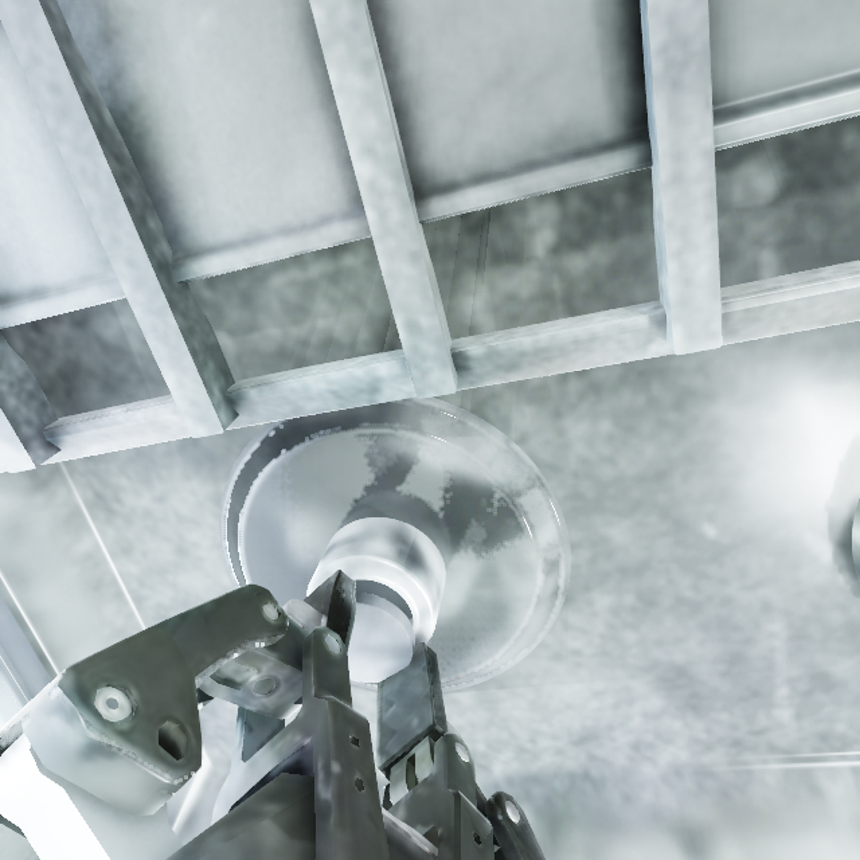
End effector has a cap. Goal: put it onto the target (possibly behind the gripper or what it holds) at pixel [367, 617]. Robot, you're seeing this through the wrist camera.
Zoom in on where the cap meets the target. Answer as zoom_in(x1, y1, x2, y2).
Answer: zoom_in(300, 510, 490, 700)
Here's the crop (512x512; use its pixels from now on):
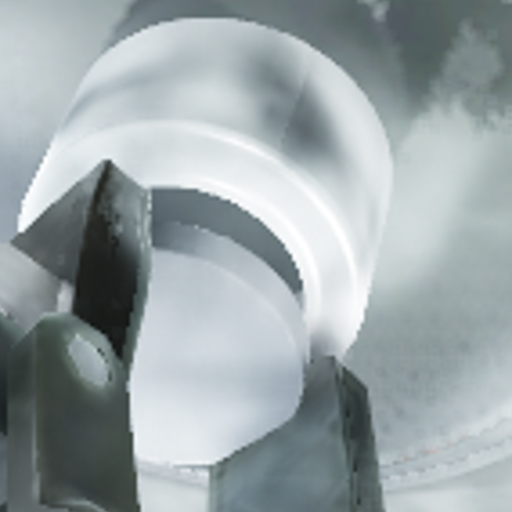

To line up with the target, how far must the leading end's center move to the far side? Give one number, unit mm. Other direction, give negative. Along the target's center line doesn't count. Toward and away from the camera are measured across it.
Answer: -4.0

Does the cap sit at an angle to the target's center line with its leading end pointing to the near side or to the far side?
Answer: near side
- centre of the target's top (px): [181, 289]
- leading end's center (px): [172, 326]
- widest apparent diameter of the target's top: 265 px
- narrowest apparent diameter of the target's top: 205 px
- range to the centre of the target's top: 19.8 cm
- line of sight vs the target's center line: 43 degrees
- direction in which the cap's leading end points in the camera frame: [0.14, -0.43, 0.89]
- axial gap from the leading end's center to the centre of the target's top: 2.2 mm
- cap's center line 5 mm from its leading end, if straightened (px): [161, 356]
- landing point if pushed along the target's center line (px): [176, 314]
